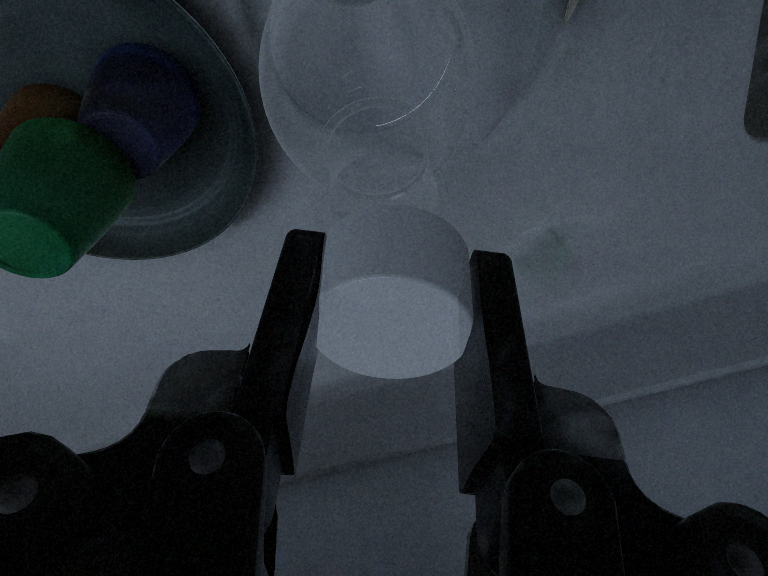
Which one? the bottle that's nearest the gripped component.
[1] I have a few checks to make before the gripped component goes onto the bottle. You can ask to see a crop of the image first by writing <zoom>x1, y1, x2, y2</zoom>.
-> <zoom>240, 30, 650, 440</zoom>
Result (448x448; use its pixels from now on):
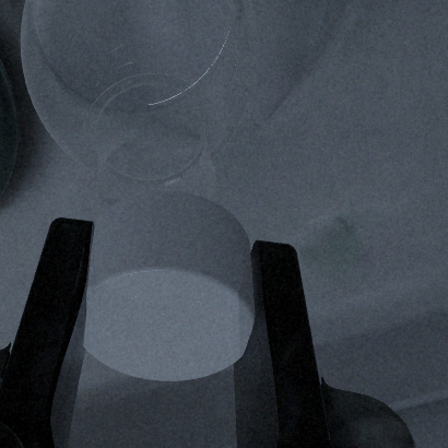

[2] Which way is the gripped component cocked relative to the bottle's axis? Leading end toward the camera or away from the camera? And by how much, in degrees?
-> toward, 1 degree

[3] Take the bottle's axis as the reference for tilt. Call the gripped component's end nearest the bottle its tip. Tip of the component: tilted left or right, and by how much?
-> Right by 8°

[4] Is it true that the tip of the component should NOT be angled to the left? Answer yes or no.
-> no

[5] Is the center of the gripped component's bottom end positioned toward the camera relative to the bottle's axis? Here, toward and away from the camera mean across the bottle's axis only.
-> yes

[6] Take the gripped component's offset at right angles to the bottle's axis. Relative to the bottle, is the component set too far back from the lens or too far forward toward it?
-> Too far forward toward the lens, 2.0 mm.
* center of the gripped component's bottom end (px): [168, 255]
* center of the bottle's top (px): [151, 143]
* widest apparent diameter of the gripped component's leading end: 163 px
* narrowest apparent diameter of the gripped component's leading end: 117 px
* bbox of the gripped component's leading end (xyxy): [87, 190, 250, 307]
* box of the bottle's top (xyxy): [82, 76, 219, 199]
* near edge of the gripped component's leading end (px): [159, 190]
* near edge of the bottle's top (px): [143, 77]
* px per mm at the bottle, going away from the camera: 3.7
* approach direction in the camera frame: [-0.08, -0.71, 0.70]
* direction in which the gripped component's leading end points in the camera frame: [0.06, -0.74, 0.68]
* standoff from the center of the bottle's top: 42.1 mm
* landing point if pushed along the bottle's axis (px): [152, 136]
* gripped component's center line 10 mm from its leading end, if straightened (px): [173, 295]
